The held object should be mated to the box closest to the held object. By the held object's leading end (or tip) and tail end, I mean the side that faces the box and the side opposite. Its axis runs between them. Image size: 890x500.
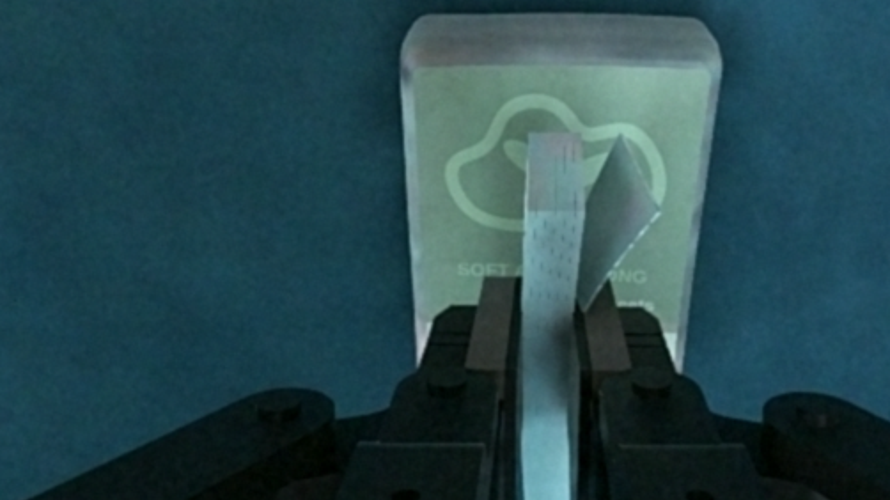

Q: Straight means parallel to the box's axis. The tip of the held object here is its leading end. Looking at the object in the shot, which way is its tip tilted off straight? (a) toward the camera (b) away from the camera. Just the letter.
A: a
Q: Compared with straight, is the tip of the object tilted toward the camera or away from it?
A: The tip is tilted 4.9° toward the camera.
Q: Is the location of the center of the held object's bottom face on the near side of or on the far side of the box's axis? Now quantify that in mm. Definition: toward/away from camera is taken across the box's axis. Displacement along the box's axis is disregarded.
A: 2.3 mm to the far side
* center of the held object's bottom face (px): [558, 312]
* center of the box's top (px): [556, 247]
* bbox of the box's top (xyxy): [409, 62, 712, 396]
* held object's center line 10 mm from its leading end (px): [559, 356]
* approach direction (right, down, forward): [-0.02, -0.49, 0.87]
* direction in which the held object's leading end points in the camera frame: [-0.02, -0.56, 0.83]
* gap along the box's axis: 15.6 mm
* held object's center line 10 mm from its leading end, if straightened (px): [559, 352]
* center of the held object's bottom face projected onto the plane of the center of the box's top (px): [557, 257]
